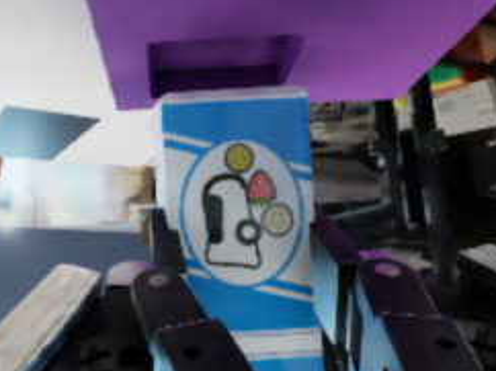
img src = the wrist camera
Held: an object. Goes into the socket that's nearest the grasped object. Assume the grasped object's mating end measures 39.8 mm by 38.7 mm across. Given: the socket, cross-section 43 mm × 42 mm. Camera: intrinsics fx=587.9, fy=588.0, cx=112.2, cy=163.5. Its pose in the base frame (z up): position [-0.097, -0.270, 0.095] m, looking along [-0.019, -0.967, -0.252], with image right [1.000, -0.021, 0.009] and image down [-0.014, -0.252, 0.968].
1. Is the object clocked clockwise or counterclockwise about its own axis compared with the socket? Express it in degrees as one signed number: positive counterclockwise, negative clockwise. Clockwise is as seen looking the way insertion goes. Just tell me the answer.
-5

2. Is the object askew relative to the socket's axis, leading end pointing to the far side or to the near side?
near side

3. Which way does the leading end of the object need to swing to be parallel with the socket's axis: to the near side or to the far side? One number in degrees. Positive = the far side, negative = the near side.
15

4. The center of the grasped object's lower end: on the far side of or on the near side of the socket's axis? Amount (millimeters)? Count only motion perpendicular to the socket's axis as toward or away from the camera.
0.3 mm to the far side

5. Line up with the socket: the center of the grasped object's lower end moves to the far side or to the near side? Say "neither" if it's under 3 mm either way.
neither

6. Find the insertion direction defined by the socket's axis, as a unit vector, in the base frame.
[0.00, 0.00, -1.00]

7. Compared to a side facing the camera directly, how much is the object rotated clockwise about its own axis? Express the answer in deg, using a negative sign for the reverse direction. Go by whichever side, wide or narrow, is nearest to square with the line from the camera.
11

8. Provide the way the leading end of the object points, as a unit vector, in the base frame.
[-0.05, 0.26, -0.96]

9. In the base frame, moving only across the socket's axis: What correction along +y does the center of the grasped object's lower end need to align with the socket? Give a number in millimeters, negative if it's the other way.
0.3

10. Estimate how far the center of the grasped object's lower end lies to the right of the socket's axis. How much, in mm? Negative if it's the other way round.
-0.1

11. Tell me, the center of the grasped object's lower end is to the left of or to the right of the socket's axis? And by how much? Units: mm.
0.1 mm left

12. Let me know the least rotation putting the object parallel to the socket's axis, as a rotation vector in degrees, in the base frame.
[-15, -3, 0]

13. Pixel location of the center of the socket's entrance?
[219, 71]

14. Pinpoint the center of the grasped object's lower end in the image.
[220, 96]

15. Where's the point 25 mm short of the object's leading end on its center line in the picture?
[226, 182]

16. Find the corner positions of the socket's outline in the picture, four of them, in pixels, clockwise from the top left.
[144, 41], [309, 33], [280, 94], [151, 100]

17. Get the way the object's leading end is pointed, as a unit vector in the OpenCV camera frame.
[-0.06, -1.00, -0.01]

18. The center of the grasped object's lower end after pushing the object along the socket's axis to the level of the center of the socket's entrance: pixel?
[219, 71]
